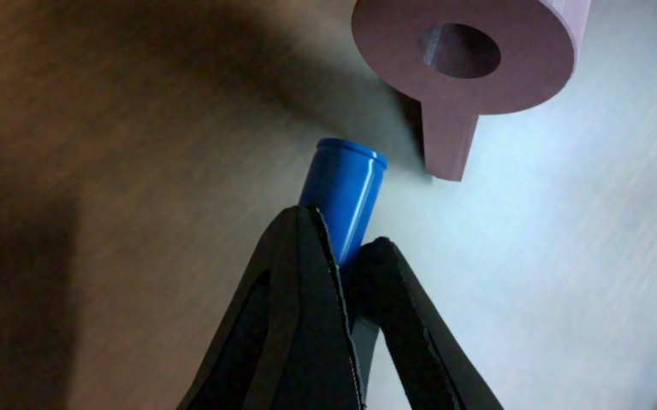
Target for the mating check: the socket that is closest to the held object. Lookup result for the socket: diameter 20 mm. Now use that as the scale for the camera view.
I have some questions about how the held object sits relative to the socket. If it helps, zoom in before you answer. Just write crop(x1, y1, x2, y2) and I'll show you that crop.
crop(220, 0, 530, 310)
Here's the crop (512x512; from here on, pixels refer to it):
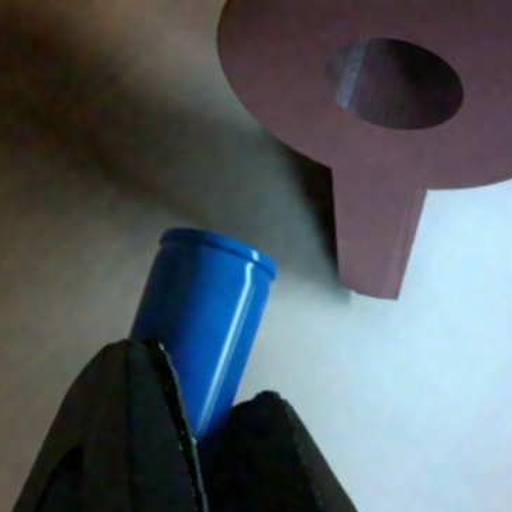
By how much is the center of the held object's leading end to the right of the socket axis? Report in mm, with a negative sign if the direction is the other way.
-15
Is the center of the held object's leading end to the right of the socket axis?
No
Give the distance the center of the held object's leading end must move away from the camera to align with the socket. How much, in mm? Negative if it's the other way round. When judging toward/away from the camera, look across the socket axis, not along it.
+6
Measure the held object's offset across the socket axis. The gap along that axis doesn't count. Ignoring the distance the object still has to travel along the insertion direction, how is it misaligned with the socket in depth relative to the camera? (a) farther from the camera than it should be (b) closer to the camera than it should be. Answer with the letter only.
b
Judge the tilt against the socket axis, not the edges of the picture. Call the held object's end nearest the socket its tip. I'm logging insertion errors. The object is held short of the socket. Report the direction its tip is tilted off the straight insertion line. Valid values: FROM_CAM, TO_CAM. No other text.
TO_CAM
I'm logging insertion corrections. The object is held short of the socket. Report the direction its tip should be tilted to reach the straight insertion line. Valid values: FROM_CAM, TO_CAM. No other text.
FROM_CAM
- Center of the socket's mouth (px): (391, 86)
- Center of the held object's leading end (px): (219, 252)
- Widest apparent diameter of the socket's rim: 143 px
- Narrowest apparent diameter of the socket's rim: 88 px
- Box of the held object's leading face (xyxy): [161, 227, 277, 275]
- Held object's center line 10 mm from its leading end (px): (194, 327)
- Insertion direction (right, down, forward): [0.32, -0.88, 0.34]
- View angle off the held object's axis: 75°
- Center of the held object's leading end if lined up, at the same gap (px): (324, 307)
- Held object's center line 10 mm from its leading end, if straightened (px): (194, 322)
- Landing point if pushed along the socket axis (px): (298, 28)
